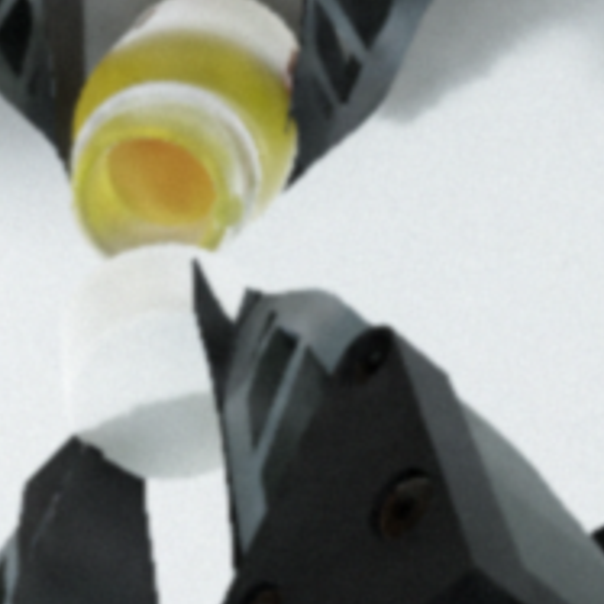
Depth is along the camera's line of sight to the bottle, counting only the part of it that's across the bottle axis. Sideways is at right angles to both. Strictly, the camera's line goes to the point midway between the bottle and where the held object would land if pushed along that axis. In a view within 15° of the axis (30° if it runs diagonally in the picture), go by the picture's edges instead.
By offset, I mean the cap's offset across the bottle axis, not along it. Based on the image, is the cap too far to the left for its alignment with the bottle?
No
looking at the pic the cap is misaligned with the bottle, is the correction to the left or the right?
to the left
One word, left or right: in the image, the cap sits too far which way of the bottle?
right
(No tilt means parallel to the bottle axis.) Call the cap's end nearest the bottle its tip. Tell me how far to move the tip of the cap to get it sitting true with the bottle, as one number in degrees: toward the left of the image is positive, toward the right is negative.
-17°
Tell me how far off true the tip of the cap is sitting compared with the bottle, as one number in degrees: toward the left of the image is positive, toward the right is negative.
17°
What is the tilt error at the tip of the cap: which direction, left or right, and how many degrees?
Left, 17°
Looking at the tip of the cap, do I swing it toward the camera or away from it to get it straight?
Away
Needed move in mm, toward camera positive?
13.8 mm
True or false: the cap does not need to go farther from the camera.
True
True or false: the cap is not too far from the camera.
False
